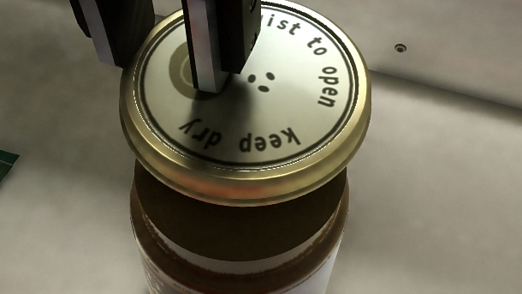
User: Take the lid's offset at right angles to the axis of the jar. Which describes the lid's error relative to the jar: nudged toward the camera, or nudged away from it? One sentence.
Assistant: It's nudged away from the camera.
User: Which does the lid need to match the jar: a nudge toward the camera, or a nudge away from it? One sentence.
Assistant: It needs a nudge toward the camera.
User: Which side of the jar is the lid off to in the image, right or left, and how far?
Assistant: Right, 1.0 mm
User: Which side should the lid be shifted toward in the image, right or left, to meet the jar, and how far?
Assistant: Left, 1.0 mm
